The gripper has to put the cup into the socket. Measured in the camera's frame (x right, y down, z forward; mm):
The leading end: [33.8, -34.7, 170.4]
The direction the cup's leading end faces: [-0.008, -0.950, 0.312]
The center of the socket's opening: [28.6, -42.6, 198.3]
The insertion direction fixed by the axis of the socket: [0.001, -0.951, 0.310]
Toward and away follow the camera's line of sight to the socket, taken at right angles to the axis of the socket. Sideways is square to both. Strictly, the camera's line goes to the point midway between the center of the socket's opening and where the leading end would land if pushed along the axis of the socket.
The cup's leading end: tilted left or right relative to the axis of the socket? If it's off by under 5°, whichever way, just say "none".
none
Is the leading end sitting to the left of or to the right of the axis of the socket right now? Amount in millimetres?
Right, 9.6 mm
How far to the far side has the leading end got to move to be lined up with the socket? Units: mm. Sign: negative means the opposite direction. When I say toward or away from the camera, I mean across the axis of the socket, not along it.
22.7
